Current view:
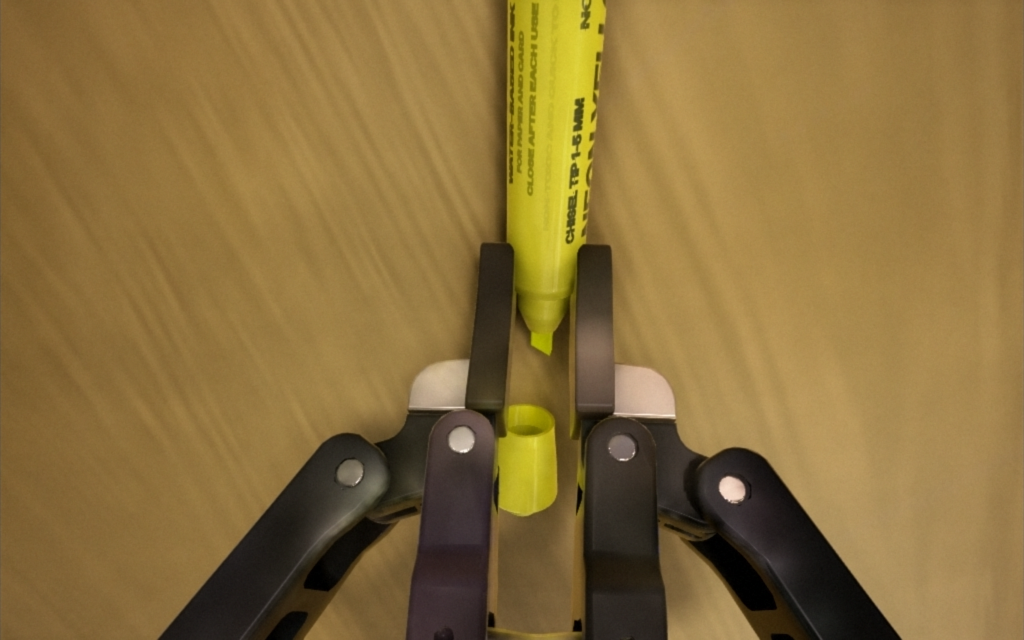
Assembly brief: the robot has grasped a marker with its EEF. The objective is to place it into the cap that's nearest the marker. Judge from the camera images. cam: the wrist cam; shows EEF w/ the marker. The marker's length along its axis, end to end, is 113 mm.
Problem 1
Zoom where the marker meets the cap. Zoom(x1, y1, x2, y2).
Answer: zoom(380, 220, 680, 520)
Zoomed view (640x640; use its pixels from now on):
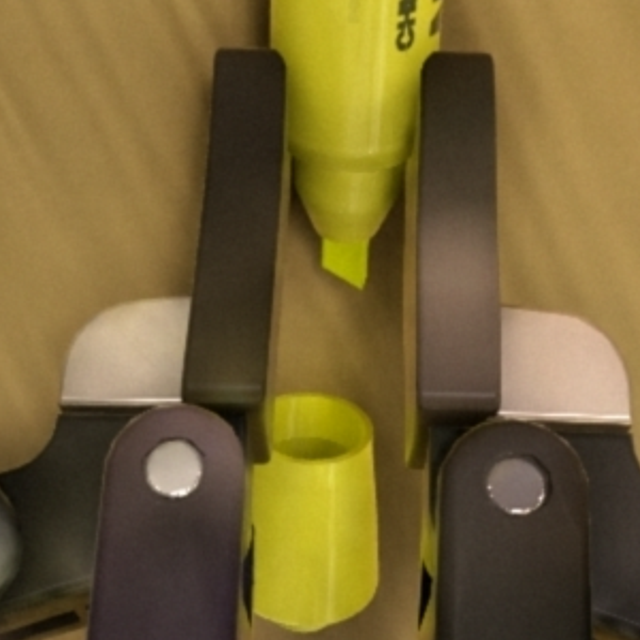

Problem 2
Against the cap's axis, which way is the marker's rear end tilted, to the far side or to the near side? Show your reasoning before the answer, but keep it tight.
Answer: If it were straight, the marker would be seen about 62° from end-on
It's seen about 51° from end-on
Its rear end leans 62 - 51 = 11° to the near side, so its leading end points to the far side
Final answer: near side

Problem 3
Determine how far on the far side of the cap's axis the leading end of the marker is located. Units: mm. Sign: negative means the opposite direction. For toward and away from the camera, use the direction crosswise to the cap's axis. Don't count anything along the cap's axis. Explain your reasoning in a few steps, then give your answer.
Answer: Leading end at (351, 280), cap at (310, 427)
Gap along the axis ≈ 18.3 mm
Pushed straight in, it lands at (344, 414)
Its miss has a component of 14.5 px to the far side
Scale that way ≈ 4.8 px/mm
Offset = 14.5 / 4.8 = 3.0 mm
Final answer: 3.0

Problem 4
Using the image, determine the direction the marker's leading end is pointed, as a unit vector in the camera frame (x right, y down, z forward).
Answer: [-0.01, 0.81, 0.58]

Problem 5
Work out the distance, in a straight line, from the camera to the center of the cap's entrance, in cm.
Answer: 15.7 cm

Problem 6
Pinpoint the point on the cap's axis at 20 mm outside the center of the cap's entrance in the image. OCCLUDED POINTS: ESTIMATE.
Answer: (317, 278)

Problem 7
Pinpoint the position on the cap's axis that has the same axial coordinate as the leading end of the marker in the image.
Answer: (316, 291)
